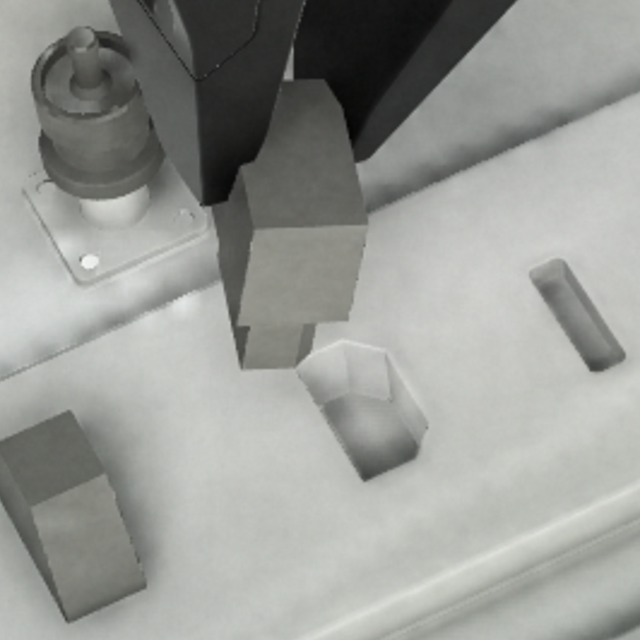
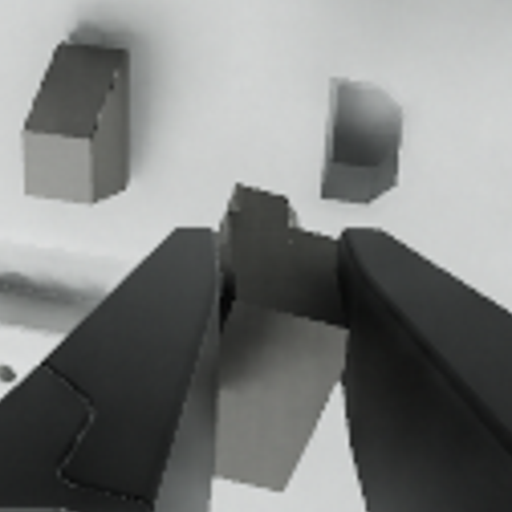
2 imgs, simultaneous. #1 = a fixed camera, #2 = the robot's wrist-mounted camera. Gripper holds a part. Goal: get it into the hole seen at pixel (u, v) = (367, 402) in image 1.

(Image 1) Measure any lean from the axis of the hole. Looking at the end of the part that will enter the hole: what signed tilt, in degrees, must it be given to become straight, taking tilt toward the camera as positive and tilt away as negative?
-4.4°
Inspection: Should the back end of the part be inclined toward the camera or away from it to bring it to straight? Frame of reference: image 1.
The back end should be inclined 4.4° toward the camera.
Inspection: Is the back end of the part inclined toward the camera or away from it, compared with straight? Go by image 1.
The back end is inclined 4.4° away from the camera.
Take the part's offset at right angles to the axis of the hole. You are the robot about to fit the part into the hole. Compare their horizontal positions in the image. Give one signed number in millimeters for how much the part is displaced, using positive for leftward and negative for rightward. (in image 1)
+9.6 mm
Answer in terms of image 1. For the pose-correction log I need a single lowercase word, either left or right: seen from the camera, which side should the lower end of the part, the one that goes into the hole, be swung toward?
right
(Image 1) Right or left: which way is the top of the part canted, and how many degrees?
Right, 13.2 degrees
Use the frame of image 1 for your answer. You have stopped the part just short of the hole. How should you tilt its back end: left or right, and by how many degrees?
Left, 13.2°
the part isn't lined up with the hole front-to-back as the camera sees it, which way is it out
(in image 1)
forward, toward the camera
